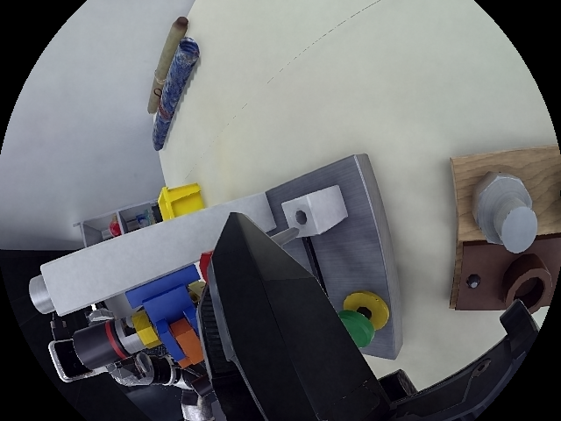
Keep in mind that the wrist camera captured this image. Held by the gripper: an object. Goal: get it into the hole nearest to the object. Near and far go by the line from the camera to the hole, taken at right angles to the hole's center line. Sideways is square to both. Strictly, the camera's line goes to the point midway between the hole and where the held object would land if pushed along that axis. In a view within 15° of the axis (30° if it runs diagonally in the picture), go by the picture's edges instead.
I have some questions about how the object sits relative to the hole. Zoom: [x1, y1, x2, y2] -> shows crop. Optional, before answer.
[240, 180, 340, 280]
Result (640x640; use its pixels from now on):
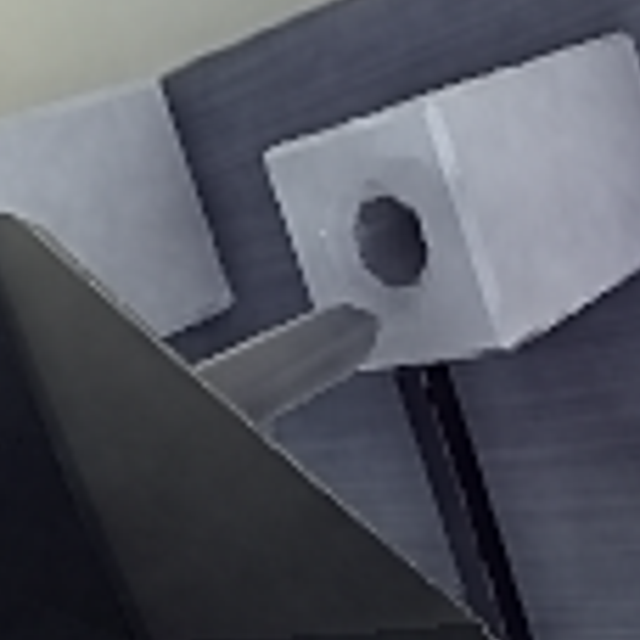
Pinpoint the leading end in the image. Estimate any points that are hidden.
(369, 323)
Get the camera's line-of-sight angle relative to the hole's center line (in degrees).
45.3°
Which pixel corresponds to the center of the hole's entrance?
(376, 248)
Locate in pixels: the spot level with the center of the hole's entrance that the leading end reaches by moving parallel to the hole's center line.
(400, 307)
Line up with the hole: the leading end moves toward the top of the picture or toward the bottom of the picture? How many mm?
Up, 6.0 mm
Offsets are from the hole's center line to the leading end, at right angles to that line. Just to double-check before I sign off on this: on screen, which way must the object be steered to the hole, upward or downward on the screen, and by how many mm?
Upward, 6.0 mm
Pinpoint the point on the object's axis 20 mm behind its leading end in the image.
(246, 386)
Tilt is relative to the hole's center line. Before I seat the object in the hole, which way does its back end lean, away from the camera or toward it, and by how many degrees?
Toward the camera, by 13.9 degrees.
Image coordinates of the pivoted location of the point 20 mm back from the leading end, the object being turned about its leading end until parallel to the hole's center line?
(209, 404)
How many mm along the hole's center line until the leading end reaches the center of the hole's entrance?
4.6 mm
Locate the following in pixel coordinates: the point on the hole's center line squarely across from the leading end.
(343, 263)
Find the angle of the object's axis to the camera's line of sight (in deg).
33.2°
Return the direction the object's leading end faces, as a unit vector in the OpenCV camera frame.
[0.56, -0.17, 0.81]
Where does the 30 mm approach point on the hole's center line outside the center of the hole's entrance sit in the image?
(130, 360)
